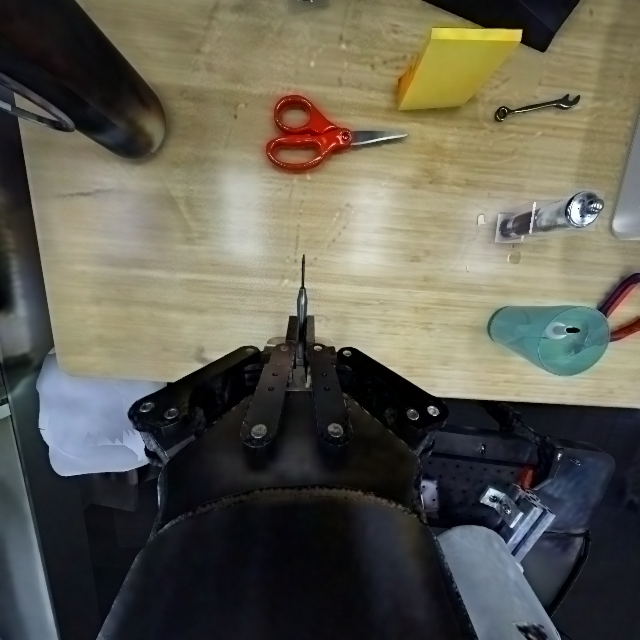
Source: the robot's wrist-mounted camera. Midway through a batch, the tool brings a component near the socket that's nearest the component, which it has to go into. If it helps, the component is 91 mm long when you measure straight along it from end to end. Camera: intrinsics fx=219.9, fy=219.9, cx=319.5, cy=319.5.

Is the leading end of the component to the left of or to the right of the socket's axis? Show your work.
Leading end at [300, 363], socket at [308, 377]
Gap along the axis ≈ 26.1 mm
Pushed straight in, it lands at [304, 385]
Its miss has a component of 5.3 px left
Scale that way ≈ 1.09 px/mm
Offset = 5.3 / 1.09 = 4.9 mm
Answer: left
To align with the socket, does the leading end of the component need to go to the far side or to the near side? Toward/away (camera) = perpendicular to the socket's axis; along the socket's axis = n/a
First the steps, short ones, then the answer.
Leading end at [300, 363], socket at [308, 377]
Gap along the axis ≈ 26.1 mm
Pushed straight in, it lands at [304, 385]
Its miss has a component of 6.3 px to the near side
Scale that way ≈ 0.81 px/mm
Offset = 6.3 / 0.81 = 7.8 mm
Answer: far side
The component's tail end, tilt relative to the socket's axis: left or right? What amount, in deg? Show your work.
Leading end at [300, 363]
50 mm back along its center line: [302, 310]
If it were straight, that would be at [292, 311]
The difference has a component of 9.9 px right
At about 1.38 px/mm, that's 9.9 / 1.38 = 7.2 mm
Its tail end leans asin(7.2 / 50) = 8° that way, so its leading end points left
Answer: right, 8°
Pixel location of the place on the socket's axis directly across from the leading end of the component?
[305, 356]
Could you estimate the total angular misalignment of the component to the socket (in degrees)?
8°
